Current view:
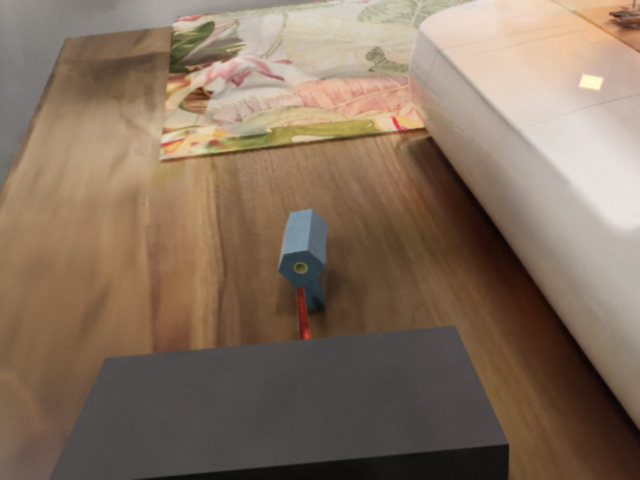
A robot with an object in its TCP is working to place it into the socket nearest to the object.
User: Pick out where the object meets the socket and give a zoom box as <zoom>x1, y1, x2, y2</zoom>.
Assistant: <zoom>260, 240, 360, 340</zoom>
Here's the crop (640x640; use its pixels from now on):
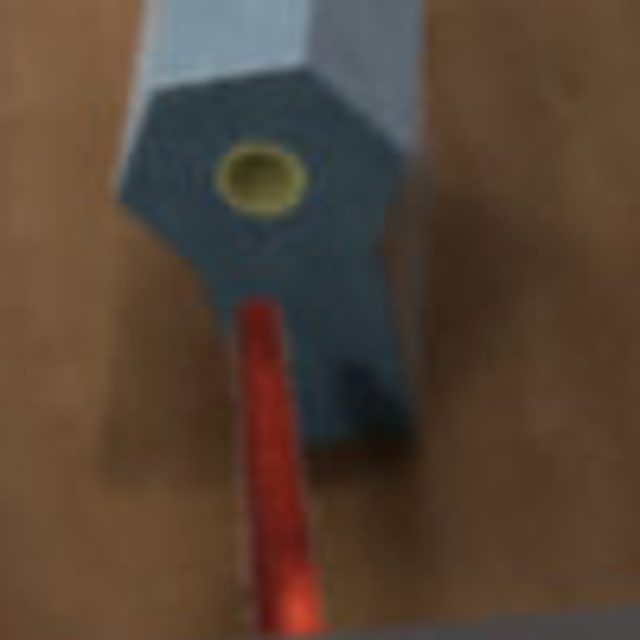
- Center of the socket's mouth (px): (261, 179)
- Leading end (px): (256, 310)
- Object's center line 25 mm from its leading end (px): (276, 567)
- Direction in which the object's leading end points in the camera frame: [-0.08, -0.61, 0.79]
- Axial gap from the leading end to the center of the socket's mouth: 9.9 mm
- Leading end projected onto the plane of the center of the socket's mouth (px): (266, 220)
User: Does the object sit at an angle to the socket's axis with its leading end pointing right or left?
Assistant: Left
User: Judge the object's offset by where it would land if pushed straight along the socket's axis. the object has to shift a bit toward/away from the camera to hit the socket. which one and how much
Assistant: toward, 3.6 mm
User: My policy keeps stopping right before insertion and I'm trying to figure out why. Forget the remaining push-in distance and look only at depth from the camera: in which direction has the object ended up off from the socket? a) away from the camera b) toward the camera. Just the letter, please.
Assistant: a
